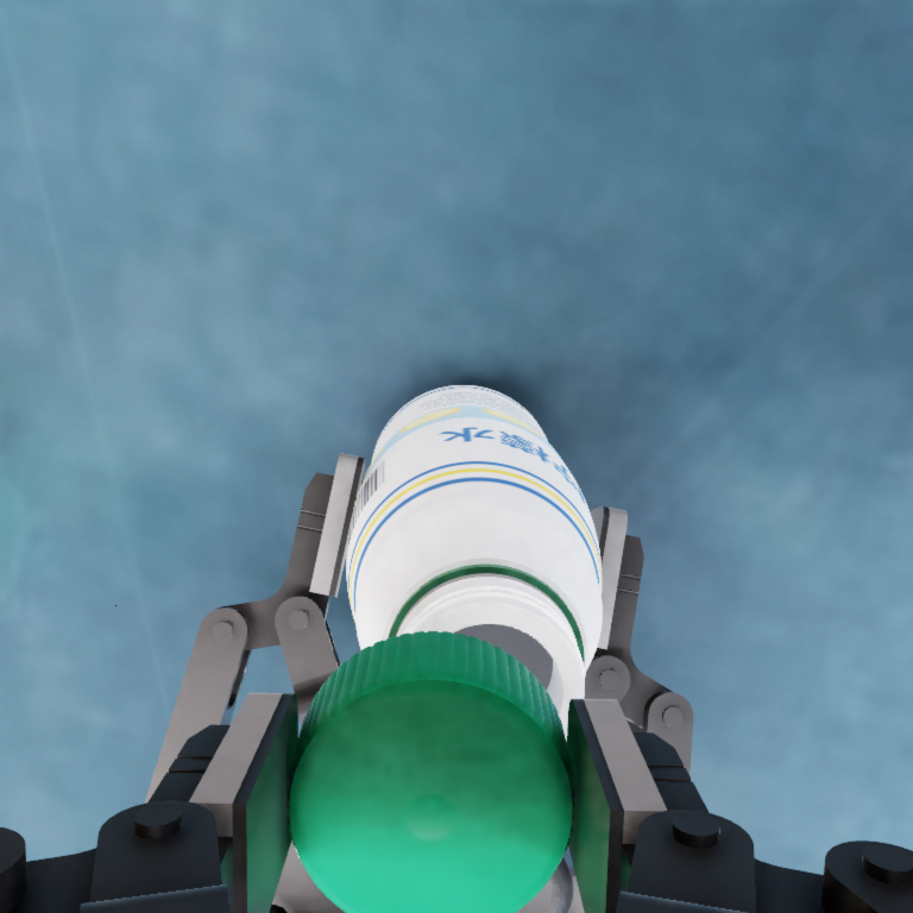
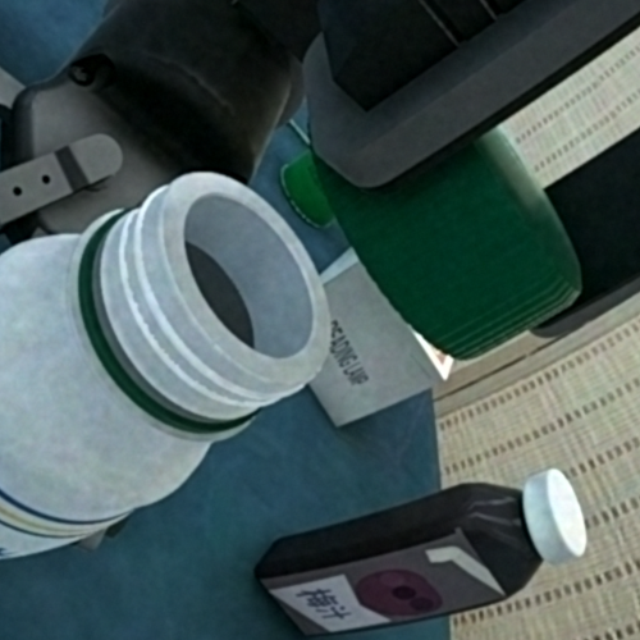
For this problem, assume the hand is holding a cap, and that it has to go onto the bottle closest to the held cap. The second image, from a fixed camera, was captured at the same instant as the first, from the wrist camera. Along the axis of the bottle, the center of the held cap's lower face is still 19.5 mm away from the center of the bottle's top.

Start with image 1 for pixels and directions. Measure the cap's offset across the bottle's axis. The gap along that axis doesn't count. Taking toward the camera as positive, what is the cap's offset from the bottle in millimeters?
-1 mm
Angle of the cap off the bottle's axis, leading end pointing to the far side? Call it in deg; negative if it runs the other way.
0
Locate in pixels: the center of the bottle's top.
(488, 694)
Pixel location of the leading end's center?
(432, 756)
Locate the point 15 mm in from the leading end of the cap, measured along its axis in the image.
(431, 807)
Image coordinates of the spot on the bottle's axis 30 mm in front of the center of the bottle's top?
(498, 781)
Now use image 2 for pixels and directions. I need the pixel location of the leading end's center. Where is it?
(405, 224)
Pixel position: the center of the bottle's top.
(255, 272)
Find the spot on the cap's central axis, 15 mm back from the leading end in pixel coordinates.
(495, 164)
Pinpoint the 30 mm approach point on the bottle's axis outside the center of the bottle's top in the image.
(434, 153)
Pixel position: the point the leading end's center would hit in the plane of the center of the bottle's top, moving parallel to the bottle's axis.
(300, 289)
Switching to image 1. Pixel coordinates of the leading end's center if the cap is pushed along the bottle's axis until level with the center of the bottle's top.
(433, 702)
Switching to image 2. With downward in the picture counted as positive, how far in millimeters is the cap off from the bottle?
+6 mm
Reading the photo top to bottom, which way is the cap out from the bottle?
Toward the bottom
